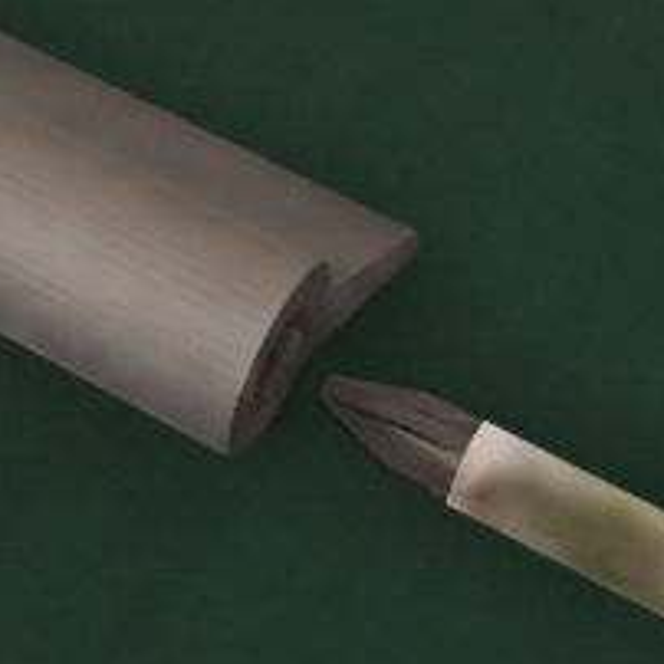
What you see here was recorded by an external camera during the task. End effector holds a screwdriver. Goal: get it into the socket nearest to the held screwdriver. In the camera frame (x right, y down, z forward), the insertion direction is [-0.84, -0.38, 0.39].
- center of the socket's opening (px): (280, 359)
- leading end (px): (323, 389)
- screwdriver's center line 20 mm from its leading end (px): (617, 536)
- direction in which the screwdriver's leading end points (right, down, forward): [-0.85, -0.38, 0.37]
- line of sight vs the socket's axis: 78 degrees
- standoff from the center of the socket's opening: 3.1 mm
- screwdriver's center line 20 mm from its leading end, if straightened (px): (614, 541)
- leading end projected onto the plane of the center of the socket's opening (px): (281, 367)
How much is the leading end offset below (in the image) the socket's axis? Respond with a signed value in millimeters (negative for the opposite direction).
0.5
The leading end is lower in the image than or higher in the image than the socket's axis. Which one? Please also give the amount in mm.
lower, 0.5 mm
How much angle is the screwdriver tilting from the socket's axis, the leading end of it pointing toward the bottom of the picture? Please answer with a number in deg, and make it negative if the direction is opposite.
1
